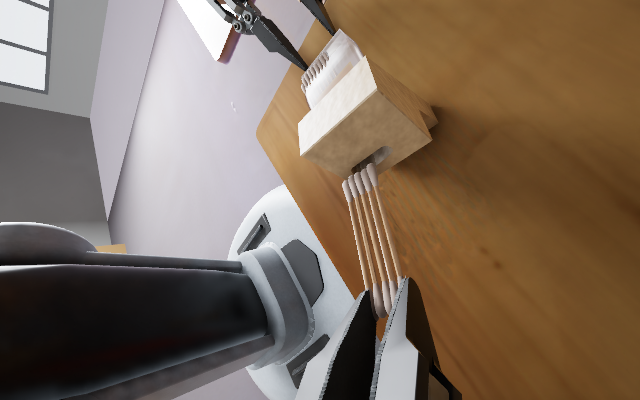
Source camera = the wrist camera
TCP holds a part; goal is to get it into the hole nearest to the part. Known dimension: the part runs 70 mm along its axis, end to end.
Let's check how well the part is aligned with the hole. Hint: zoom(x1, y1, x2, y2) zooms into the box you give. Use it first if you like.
zoom(220, 100, 490, 370)
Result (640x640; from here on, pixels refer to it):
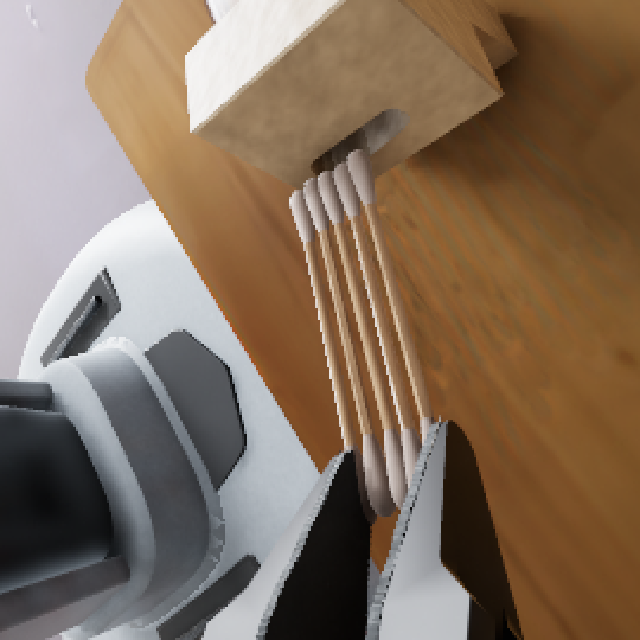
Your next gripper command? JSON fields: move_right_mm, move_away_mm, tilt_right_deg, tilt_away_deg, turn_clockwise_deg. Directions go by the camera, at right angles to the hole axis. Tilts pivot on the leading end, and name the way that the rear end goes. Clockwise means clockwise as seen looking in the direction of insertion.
{"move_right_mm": 7.9, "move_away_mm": 0.2, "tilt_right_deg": 0, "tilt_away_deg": -5, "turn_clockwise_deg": 0}
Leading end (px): (327, 169)
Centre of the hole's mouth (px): (359, 145)
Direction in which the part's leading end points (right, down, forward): [-0.12, -0.87, 0.48]
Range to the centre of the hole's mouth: 14.2 cm
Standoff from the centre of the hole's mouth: 0.004 m
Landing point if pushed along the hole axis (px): (324, 154)
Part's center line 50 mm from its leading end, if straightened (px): (378, 391)
